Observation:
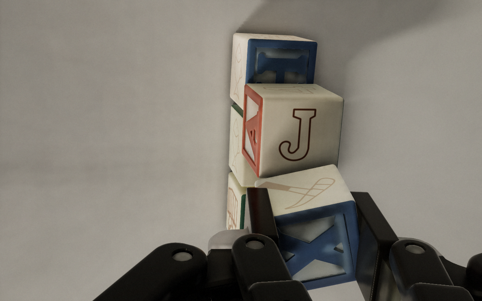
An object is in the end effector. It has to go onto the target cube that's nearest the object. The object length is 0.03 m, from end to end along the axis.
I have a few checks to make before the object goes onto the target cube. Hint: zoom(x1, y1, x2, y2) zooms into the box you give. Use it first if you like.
zoom(220, 101, 420, 301)
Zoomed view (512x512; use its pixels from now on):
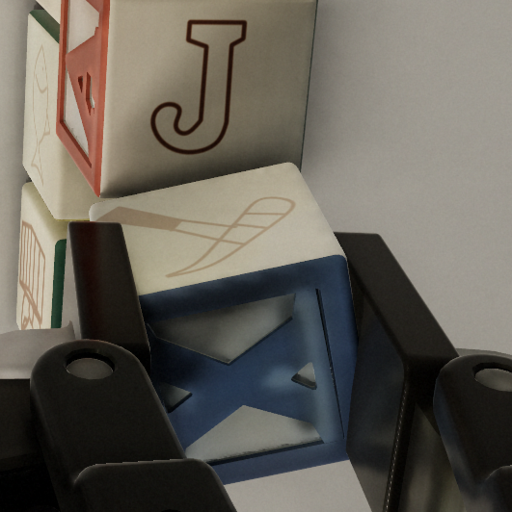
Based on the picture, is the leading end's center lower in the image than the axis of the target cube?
yes
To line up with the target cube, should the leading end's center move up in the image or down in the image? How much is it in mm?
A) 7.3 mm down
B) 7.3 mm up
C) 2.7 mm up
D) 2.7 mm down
C
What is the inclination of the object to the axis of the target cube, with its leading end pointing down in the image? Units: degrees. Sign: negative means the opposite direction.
-3
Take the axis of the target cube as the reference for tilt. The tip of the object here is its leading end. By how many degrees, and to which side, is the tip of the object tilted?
10° to the right
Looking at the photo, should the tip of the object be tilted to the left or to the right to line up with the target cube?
To the left.
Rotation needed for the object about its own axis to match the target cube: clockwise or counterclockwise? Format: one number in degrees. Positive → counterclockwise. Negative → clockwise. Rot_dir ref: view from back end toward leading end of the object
-15
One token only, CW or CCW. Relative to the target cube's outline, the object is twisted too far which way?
CCW
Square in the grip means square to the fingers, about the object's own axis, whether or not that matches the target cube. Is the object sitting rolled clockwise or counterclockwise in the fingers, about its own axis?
counterclockwise
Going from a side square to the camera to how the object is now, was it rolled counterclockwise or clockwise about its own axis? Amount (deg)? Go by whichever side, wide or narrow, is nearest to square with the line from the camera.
clockwise, 6°
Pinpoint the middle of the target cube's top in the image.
(142, 178)
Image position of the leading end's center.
(208, 270)
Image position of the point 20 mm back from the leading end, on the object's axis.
(231, 340)
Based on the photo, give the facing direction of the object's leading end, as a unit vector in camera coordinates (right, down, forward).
[-0.04, -0.35, 0.94]
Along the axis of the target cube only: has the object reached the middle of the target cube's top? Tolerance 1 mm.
no
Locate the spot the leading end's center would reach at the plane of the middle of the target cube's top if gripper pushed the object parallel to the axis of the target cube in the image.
(146, 192)
